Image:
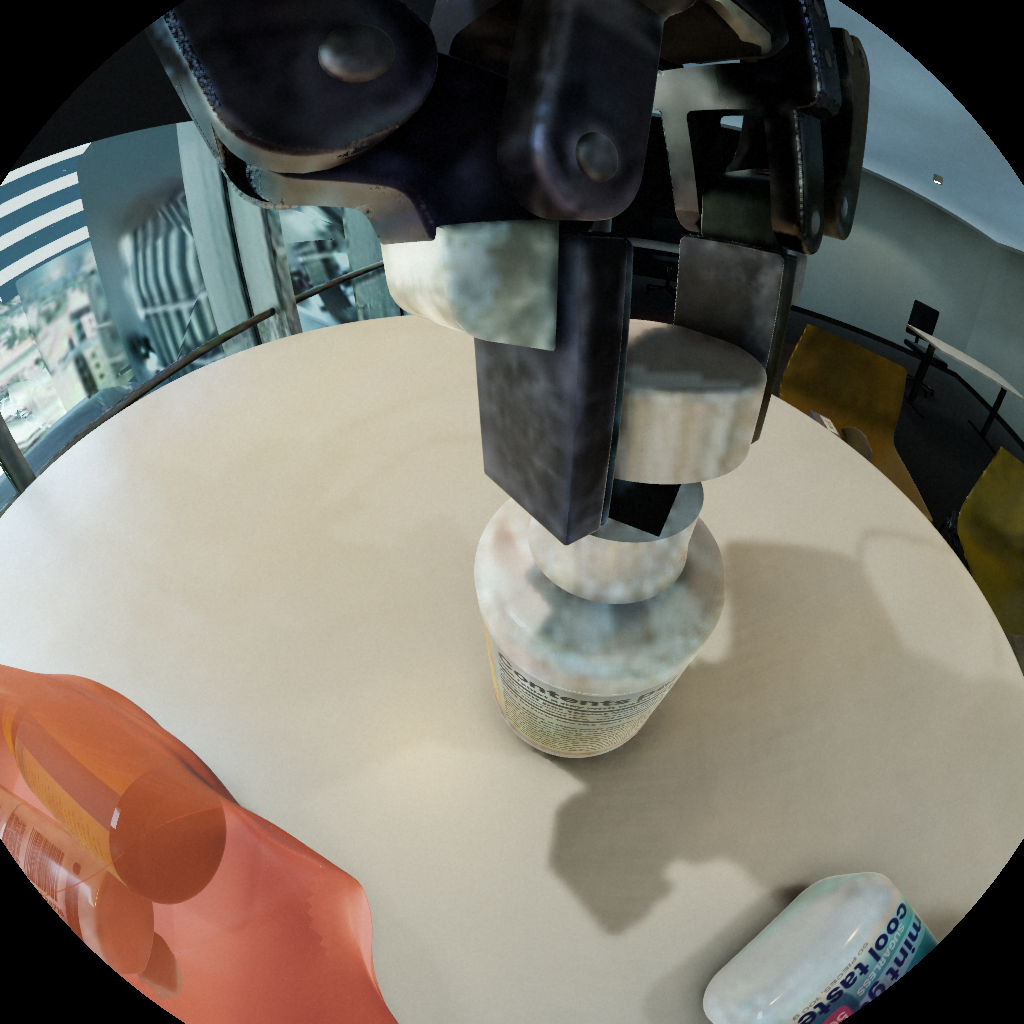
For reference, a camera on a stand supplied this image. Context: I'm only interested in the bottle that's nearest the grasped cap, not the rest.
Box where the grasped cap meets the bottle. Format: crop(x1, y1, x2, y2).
crop(410, 250, 810, 650)
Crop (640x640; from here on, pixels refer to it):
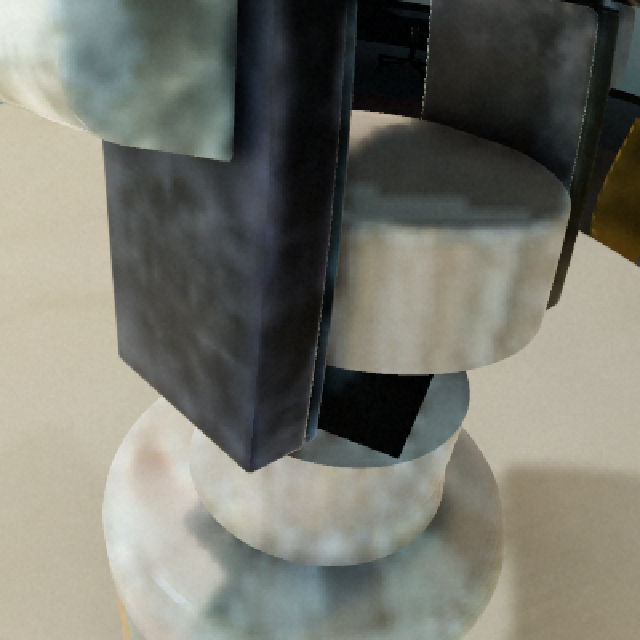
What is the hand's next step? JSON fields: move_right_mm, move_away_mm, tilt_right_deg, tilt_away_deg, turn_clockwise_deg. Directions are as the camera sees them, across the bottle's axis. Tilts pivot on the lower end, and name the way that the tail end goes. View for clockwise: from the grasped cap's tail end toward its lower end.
{"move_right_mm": -1.2, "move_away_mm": -4.2, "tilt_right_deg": 2, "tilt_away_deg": -4, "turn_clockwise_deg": 0}
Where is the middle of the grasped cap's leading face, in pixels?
[364, 267]
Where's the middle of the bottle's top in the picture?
[336, 364]
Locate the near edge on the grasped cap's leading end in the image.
[347, 369]
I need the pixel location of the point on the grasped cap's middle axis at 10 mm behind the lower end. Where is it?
[373, 179]
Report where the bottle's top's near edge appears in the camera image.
[315, 465]
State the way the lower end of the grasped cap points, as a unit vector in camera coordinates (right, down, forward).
[0.05, 0.77, 0.63]
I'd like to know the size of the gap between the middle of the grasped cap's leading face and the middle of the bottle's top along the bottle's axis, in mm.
10
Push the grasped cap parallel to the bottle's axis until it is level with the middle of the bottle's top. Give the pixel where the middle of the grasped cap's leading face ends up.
[351, 343]
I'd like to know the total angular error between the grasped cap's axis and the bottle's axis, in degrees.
5
